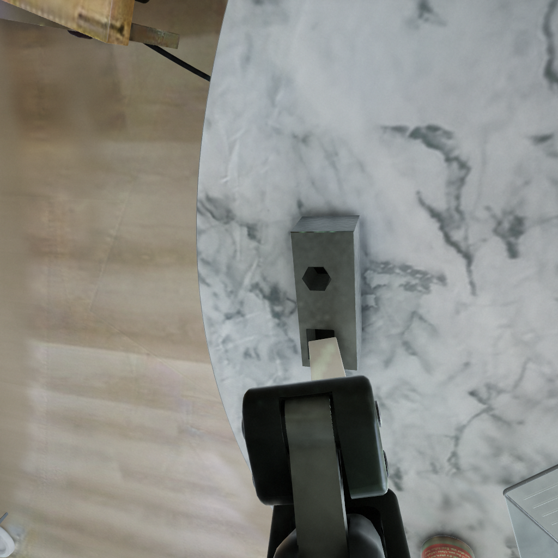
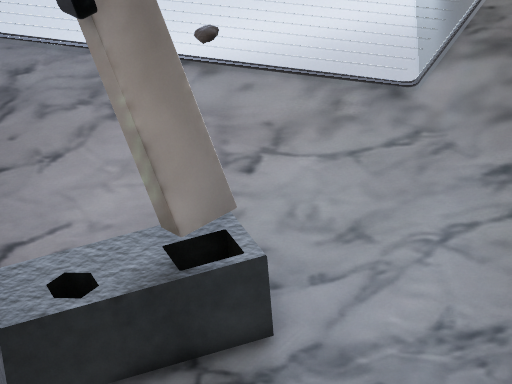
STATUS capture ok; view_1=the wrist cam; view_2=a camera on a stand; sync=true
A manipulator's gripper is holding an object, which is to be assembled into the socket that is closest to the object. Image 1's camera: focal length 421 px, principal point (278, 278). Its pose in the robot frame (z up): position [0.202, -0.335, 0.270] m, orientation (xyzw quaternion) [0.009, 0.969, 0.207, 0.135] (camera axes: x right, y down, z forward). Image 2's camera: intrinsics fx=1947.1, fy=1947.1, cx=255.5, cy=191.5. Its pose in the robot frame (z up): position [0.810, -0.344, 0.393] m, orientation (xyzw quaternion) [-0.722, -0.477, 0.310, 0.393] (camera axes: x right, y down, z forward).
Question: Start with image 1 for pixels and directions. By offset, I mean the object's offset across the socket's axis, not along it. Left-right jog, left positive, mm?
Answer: 4.6 mm

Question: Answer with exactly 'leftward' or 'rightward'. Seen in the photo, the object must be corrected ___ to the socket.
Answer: leftward

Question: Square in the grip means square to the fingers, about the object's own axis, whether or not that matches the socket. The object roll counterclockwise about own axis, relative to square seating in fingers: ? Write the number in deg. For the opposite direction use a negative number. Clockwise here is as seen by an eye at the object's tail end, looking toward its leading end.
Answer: 1

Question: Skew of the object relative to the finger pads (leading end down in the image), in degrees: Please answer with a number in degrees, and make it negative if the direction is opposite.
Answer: -1

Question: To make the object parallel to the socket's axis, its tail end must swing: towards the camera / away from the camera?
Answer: Away

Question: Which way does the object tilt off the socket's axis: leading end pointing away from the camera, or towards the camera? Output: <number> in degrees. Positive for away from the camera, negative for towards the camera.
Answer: 15

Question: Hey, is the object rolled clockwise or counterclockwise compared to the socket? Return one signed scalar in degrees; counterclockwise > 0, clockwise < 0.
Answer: 7

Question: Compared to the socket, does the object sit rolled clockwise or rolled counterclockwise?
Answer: Counterclockwise

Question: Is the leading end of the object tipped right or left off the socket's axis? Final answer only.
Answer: Left

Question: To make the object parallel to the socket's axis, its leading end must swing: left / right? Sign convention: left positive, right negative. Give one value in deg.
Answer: -9
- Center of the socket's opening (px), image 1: (320, 345)
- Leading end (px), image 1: (325, 355)
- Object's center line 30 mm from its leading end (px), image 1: (328, 376)
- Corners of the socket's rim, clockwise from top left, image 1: (305, 328), (334, 329), (335, 361), (308, 359)
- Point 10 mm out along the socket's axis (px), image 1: (318, 353)
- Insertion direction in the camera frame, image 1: [0.26, -0.40, 0.88]
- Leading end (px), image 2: (199, 218)
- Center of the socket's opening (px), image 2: (203, 249)
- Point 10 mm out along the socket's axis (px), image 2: (200, 225)
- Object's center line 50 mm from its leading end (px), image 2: (149, 91)
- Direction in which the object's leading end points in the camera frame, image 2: [0.34, 0.88, 0.35]
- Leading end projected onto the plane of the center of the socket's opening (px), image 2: (202, 243)
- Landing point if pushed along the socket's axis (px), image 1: (327, 347)
